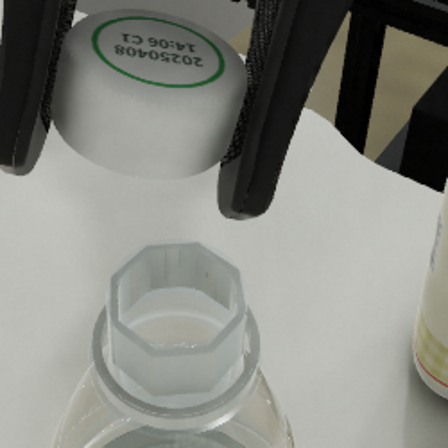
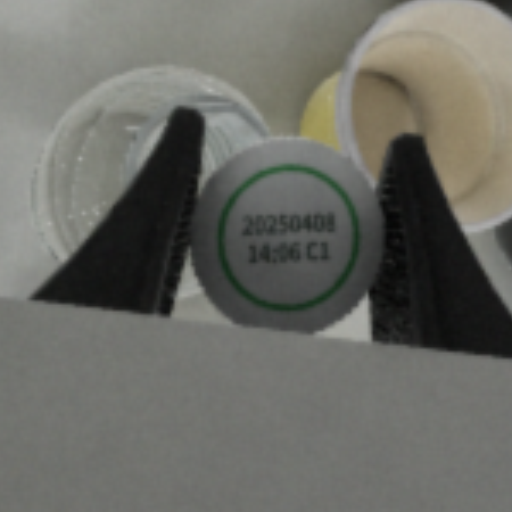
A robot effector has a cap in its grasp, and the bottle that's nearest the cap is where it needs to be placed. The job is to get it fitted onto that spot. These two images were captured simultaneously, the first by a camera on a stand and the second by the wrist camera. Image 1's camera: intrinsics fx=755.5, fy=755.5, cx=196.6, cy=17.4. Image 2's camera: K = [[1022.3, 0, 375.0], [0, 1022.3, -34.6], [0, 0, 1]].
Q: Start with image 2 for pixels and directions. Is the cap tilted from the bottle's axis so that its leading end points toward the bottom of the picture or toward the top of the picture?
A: Up

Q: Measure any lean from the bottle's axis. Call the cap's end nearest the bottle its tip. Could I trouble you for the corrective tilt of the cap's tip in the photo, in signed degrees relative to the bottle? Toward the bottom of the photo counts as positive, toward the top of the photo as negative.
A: +5°

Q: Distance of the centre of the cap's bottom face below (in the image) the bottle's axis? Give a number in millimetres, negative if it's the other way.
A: 12
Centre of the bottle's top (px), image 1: (176, 292)
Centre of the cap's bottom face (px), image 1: (141, 120)
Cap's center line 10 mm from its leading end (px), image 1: (153, 71)
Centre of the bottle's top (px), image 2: (216, 166)
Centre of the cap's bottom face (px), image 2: (284, 229)
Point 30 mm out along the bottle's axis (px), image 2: (253, 157)
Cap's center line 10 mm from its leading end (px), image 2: (287, 234)
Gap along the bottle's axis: 30 mm
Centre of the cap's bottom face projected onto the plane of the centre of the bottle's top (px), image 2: (244, 229)
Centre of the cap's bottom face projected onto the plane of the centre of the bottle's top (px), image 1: (144, 241)

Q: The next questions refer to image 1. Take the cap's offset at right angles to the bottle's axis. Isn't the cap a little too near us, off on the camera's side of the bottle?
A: No

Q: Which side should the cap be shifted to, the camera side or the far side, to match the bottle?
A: The camera side, 12 mm.

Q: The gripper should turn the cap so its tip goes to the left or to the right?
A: So the tip goes to the right.

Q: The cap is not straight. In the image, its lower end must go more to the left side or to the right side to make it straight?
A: right
